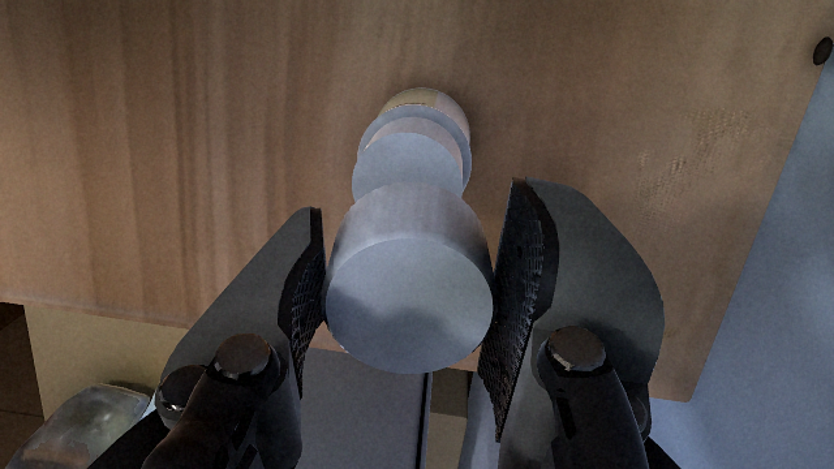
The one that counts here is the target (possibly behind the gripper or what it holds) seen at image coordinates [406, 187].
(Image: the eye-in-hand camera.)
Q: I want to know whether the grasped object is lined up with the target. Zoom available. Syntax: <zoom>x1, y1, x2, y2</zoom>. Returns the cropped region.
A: <zoom>280, 30, 590, 340</zoom>
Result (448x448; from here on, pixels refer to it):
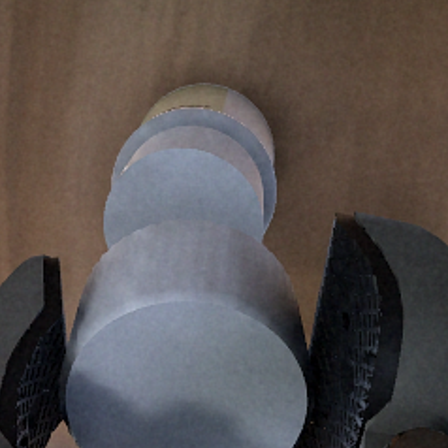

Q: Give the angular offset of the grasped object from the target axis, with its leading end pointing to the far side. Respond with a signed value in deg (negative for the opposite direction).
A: -5

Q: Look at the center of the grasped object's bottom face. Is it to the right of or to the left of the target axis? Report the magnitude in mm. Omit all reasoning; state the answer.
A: Right, 5.0 mm

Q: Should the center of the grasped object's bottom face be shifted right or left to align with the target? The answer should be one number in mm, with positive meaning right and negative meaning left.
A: -5.0

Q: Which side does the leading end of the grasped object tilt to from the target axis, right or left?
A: Left

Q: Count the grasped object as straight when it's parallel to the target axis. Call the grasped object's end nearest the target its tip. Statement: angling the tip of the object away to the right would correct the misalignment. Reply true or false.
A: true

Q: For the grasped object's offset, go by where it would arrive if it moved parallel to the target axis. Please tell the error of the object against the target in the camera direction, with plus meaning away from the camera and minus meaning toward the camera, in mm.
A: +5.4 mm

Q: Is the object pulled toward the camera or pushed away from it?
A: pushed

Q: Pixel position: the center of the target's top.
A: (183,227)

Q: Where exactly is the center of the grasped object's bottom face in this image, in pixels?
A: (189,319)

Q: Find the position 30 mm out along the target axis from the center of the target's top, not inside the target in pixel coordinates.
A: (166,284)

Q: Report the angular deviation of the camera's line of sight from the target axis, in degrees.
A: 19 deg

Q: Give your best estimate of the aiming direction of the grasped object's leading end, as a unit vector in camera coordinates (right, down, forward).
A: [0.01, -0.48, 0.88]

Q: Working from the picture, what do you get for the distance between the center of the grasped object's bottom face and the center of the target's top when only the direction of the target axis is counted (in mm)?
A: 29.7 mm

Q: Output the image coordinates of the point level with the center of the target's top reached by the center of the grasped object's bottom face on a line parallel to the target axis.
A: (201,258)

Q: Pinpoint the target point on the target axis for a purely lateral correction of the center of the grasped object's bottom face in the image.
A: (166,283)

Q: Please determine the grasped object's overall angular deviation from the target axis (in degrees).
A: 7 deg
